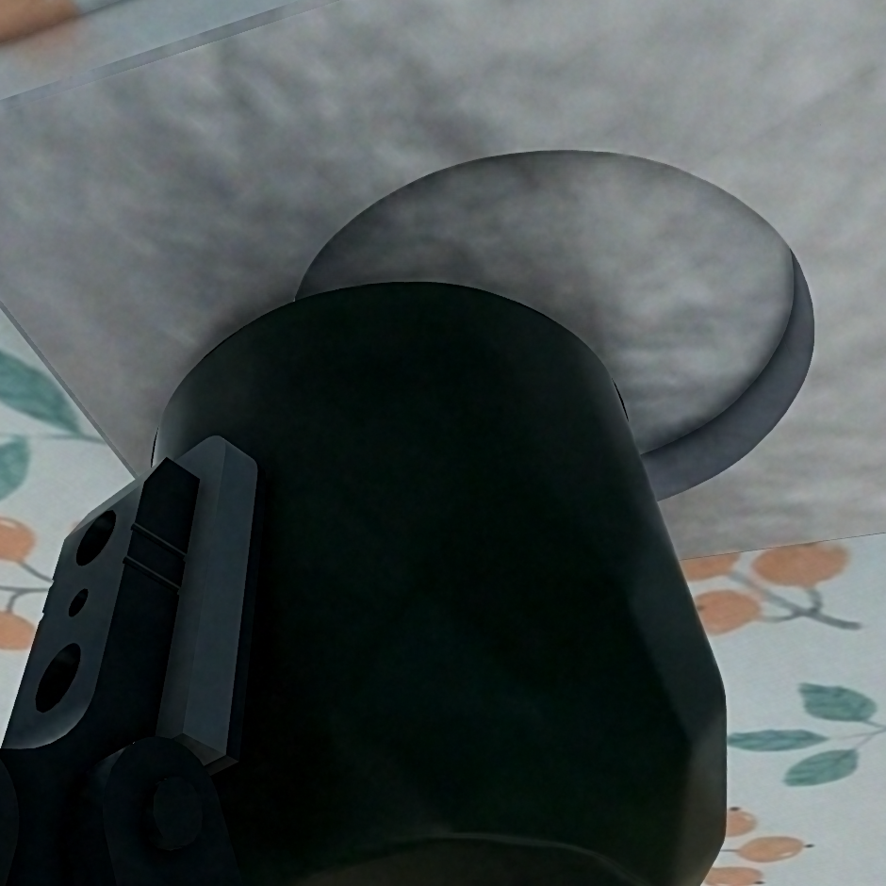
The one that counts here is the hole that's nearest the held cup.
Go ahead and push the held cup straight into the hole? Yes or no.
No. Tilt the held cup's tail end 8 deg left and 7 deg farther from the camera, pivoting on its leading end. Move the held cup 23.7 mm right and 16.8 mm closer to the camera. Then push it straight in.
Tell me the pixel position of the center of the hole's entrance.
(539, 368)
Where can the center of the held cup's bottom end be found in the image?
(392, 482)
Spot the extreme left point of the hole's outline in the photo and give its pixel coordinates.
(286, 368)
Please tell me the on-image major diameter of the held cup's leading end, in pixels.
482 px
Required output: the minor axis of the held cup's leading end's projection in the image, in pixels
349 px
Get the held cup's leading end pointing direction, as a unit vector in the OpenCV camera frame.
[-0.05, -0.54, 0.84]
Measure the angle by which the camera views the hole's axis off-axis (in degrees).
45 deg
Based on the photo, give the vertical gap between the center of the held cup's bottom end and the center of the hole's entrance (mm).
9.5 mm
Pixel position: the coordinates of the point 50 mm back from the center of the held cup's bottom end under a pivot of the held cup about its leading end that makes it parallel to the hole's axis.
(372, 805)
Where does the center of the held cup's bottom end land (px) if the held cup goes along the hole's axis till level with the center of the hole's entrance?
(394, 437)
